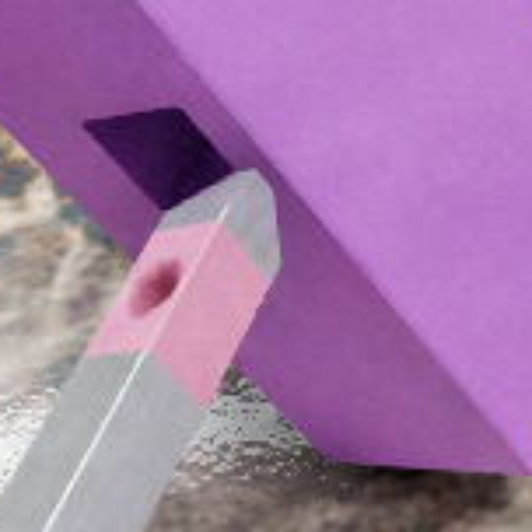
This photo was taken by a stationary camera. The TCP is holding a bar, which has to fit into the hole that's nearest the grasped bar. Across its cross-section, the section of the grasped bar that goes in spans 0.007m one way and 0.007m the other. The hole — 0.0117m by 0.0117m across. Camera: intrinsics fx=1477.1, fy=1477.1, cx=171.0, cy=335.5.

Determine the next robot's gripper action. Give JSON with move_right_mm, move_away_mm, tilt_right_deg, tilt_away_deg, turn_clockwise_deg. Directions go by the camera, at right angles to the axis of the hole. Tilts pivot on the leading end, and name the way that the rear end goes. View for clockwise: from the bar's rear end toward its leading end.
{"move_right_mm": -6.6, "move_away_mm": 7.1, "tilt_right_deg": 2, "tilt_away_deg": 5, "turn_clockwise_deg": 2}

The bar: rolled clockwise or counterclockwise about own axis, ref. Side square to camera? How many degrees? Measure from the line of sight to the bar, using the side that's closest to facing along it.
35° clockwise
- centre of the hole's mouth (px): (170, 162)
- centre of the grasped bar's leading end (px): (253, 181)
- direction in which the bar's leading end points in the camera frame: [0.42, -0.76, 0.50]
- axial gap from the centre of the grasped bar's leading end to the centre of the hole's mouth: 2.2 mm
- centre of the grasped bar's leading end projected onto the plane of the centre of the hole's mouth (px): (264, 159)
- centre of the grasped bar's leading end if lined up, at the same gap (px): (158, 183)
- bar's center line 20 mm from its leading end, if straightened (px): (143, 398)
